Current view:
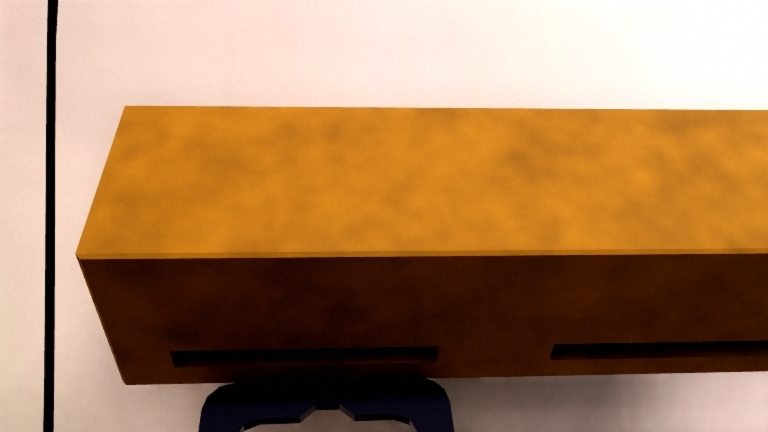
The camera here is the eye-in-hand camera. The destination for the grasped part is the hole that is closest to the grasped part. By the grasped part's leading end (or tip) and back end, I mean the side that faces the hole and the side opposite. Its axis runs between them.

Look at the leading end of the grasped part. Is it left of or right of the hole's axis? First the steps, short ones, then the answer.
Leading end at [327, 382], hole at [307, 356]
Gap along the axis ≈ 0.9 mm
Pushed straight in, it lands at [327, 378]
Its miss has a component of 20.2 px right
Scale that way ≈ 5.95 px/mm
Offset = 20.2 / 5.95 = 3.4 mm
So: right
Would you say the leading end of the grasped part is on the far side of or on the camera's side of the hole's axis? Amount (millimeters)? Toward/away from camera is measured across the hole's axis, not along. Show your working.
Leading end at [327, 382], hole at [307, 356]
Gap along the axis ≈ 0.9 mm
Pushed straight in, it lands at [327, 378]
Its miss has a component of 21.7 px away from the camera
Scale that way ≈ 3.34 px/mm
Offset = 21.7 / 3.34 = 6.5 mm
So: 6.5 mm to the far side
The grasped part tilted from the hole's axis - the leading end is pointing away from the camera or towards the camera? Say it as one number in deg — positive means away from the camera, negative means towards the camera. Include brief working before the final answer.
If it were straight, the grasped part would be seen about 58° from end-on
It's seen about 57° from end-on
Its back end leans 58 - 57 = 1° towards the camera, so its leading end points away from the camera
So: 1
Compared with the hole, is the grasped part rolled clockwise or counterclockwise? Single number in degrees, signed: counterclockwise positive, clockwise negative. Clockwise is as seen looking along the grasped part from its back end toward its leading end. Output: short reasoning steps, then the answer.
Across its leading end, its midline runs from [215, 386] to [436, 379]
Matched to the hole, that would run from [215, 385] to [436, 380]
So it's rolled about 1° counterclockwise
So: 1
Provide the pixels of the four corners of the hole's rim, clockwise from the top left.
[169, 351], [440, 346], [437, 362], [174, 367]
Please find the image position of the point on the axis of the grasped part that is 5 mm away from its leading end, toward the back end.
[327, 408]
